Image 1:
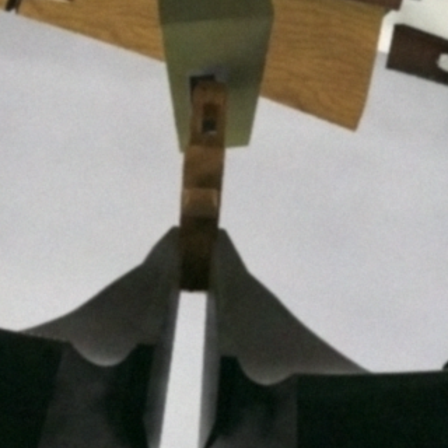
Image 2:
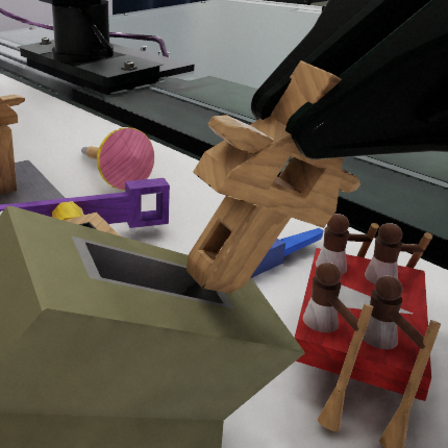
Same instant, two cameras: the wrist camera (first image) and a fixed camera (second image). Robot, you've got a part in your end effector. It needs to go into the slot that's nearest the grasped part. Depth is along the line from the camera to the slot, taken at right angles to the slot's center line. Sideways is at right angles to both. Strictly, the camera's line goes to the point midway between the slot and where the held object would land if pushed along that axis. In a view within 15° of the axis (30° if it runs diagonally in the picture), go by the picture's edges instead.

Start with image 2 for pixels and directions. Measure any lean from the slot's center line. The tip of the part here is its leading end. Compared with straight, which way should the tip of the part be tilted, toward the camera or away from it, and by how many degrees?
Away from the camera, 4°

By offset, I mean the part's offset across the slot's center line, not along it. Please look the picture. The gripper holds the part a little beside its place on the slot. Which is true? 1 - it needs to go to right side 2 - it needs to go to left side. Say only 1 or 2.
2

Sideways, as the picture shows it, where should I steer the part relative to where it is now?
Further left

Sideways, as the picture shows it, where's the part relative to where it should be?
Too far right

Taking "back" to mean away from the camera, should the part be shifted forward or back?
forward

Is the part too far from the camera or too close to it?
Too far from the camera, by 14 mm.

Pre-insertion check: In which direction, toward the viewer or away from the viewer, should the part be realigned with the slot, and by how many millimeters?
Toward the viewer, 14 mm

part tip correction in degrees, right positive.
-10

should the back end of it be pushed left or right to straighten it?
right
